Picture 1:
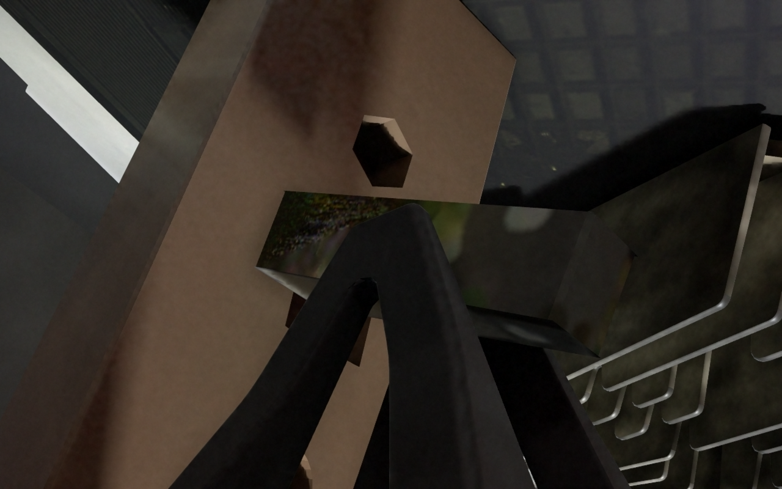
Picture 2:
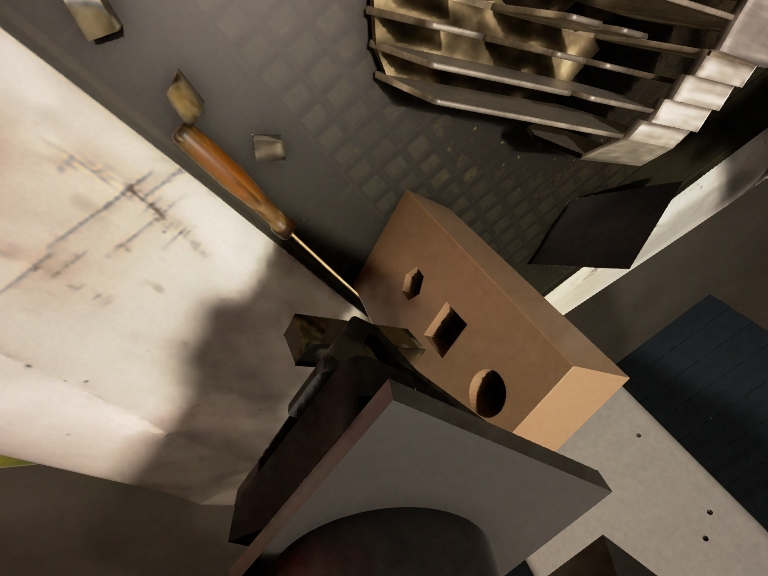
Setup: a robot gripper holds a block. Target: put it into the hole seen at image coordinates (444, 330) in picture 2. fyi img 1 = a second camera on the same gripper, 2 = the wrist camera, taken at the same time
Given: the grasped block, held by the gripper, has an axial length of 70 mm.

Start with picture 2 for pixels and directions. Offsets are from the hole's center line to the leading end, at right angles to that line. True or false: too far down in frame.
True

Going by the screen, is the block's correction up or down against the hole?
The correction is up on the screen.

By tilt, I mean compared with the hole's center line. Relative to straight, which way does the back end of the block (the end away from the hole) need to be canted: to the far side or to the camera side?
Far side

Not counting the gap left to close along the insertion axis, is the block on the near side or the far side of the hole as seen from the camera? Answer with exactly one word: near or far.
far

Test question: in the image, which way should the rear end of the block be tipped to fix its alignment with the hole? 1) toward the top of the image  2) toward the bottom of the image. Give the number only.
1
